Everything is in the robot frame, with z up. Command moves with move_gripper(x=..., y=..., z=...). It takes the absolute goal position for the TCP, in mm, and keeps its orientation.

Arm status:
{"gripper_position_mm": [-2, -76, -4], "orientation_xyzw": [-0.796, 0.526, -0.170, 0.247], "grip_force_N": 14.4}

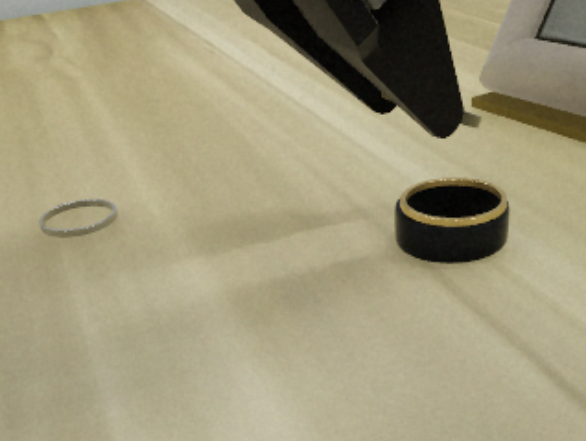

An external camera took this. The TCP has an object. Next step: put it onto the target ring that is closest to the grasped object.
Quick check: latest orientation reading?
[-0.796, 0.526, -0.170, 0.247]

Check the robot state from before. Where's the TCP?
[-2, -76, -4]

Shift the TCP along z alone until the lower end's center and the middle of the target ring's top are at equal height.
move_gripper(x=-2, y=-76, z=-18)

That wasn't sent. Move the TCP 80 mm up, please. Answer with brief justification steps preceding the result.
Now at [-2, -76, -4]
Move by [0, 0, 80]
x: -2 + 0 = -2
y: -76 + 0 = -76
z: -4 + 80 = 76
Answer: move_gripper(x=-2, y=-76, z=76)
